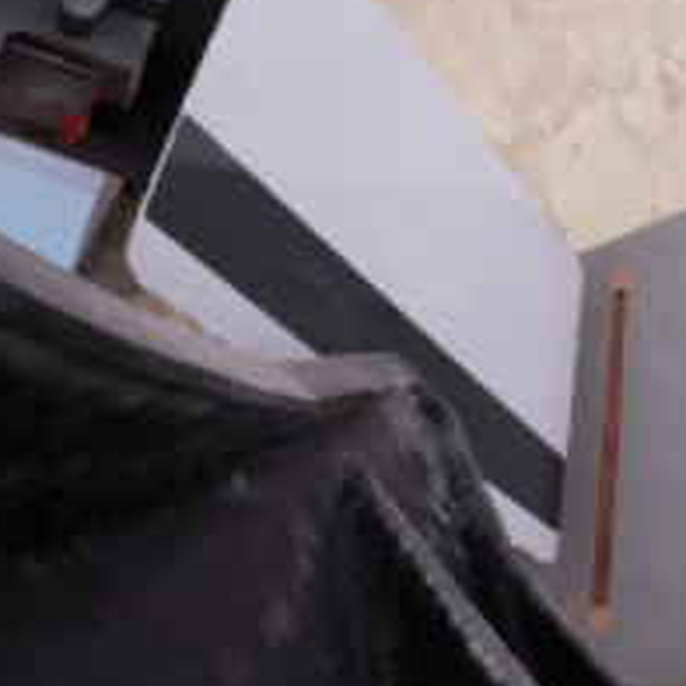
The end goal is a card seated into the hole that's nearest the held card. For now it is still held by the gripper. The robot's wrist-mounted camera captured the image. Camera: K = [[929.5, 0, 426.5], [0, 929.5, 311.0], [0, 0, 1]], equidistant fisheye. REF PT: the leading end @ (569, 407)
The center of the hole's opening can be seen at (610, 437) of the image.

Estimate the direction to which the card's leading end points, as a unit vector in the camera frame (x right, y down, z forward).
[0.52, 0.49, 0.69]

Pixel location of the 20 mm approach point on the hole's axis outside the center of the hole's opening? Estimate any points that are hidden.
(531, 391)

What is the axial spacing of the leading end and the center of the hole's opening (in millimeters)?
7 mm

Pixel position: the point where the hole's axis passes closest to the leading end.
(584, 422)

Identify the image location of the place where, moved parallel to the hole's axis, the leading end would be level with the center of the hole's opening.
(595, 422)

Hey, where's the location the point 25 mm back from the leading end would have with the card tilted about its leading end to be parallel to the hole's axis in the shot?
(461, 344)

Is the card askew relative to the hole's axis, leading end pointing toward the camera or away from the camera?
Away

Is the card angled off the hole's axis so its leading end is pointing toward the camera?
No

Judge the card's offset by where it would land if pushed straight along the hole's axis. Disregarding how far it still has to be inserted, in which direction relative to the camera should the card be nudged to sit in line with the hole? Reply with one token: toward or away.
toward

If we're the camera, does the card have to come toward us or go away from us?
toward us

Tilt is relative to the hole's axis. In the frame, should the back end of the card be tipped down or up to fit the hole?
down

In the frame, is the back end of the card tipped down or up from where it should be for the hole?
up
